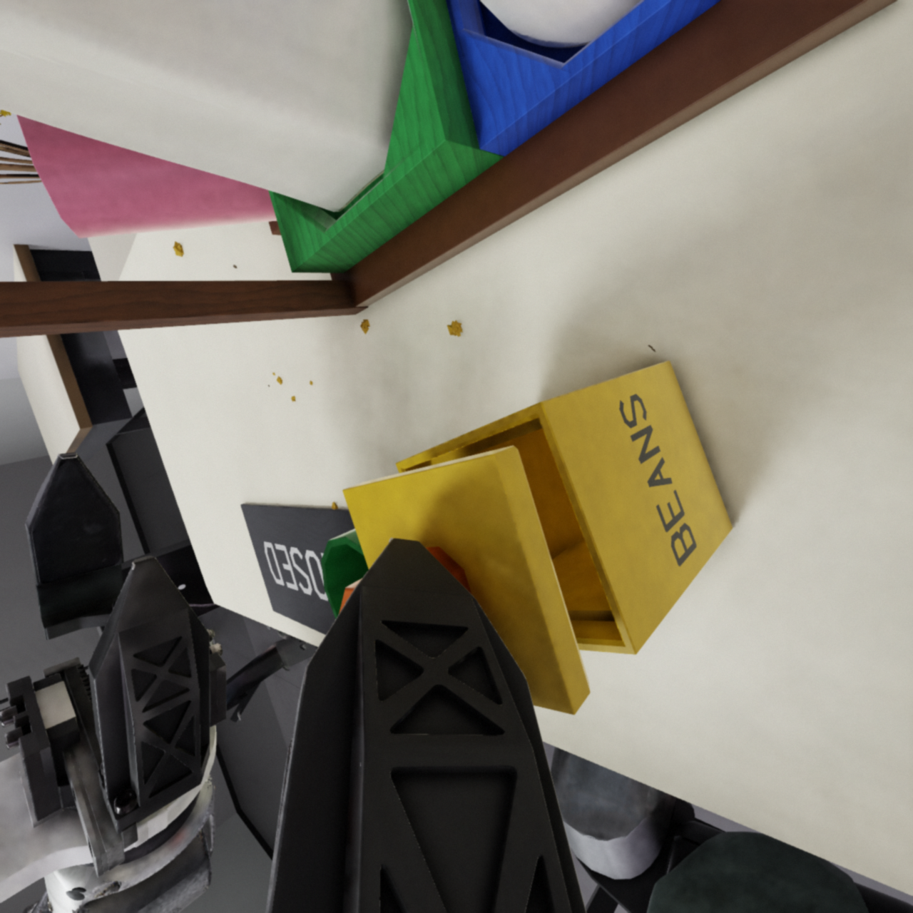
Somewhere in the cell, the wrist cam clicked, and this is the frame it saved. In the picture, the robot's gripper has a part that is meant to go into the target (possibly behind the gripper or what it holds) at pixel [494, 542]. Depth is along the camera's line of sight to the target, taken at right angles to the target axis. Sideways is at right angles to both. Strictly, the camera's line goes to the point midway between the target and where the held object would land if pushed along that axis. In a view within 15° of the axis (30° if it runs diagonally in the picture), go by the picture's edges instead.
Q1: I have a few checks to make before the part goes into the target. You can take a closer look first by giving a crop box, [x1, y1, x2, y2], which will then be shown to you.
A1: [260, 260, 770, 770]
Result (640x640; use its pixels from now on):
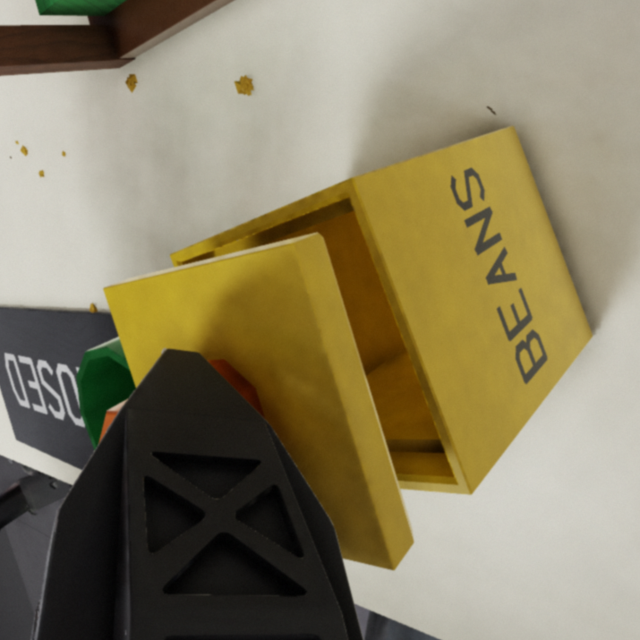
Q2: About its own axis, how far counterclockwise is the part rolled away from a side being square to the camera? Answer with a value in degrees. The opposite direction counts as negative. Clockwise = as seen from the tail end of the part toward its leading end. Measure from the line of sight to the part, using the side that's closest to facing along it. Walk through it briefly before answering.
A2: Across its leading end, its midline runs from x=216, y=257 to x=297, y=511
Square to the camera, that would run from x=186, y=274 to x=335, y=509
So it's rolled about 22° clockwise
Answer: -22
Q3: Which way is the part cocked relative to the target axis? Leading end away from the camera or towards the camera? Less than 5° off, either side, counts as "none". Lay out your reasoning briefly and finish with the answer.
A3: Leading end at x=257, y=386
10 mm back along its center line: x=216, y=413
If it were straight, that would be at x=214, y=413
The difference has a component of 2.1 px towards the camera
At about 3.58 px/mm, that's 2.1 / 3.58 = 0.6 mm
Its tail end leans asin(0.6 / 10) = 3° that way, so its leading end points away from the camera
Answer: none
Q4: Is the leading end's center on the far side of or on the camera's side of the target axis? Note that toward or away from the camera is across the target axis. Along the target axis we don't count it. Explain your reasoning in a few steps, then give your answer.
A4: Leading end at x=257, y=386, target at x=293, y=354
Gap along the axis ≈ 12.9 mm
Pushed straight in, it lands at x=305, y=356
Its miss has a component of 8.6 px towards the camera
Scale that way ≈ 3.69 px/mm
Offset = 8.6 / 3.69 = 2.3 mm
Answer: Camera's side
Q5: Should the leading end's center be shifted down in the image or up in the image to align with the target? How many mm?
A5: Up, 1.4 mm
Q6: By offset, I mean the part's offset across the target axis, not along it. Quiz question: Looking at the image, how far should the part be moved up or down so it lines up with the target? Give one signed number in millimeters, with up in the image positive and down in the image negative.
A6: +1.4 mm
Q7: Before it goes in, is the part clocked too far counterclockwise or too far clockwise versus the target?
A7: clockwise
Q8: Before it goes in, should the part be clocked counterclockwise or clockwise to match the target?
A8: counterclockwise
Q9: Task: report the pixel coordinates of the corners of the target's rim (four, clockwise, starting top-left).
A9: x=177, y=261, x=346, y=193, x=455, y=482, x=255, y=469
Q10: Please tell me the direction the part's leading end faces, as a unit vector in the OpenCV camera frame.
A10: [0.65, -0.25, 0.72]
